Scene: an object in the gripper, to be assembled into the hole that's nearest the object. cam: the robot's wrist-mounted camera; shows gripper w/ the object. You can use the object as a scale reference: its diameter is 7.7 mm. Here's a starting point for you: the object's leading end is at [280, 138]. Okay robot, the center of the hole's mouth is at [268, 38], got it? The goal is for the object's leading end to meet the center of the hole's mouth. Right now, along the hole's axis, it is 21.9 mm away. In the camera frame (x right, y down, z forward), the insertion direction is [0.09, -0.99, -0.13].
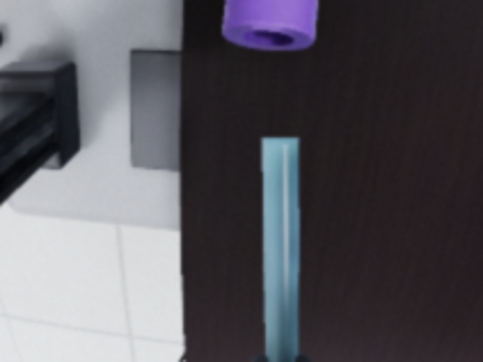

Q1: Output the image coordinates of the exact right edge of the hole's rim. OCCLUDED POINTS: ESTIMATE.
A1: [295, 41]
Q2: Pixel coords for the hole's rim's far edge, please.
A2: [268, 45]
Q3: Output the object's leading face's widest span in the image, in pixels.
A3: 36 px
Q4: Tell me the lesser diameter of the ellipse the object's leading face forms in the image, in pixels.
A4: 1 px
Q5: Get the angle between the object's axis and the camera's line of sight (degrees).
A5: 89°
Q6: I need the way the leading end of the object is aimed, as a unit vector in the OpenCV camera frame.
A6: [-0.01, -0.98, -0.20]
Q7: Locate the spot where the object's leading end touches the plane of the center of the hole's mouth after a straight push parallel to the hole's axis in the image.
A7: [289, 40]
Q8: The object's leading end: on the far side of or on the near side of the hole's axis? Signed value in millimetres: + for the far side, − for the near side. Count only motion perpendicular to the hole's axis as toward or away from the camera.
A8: 0
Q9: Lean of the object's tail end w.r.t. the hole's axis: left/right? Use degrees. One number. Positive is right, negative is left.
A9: 6
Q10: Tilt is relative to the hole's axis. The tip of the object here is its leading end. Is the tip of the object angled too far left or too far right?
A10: Too far left
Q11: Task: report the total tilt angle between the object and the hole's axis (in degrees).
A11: 7°
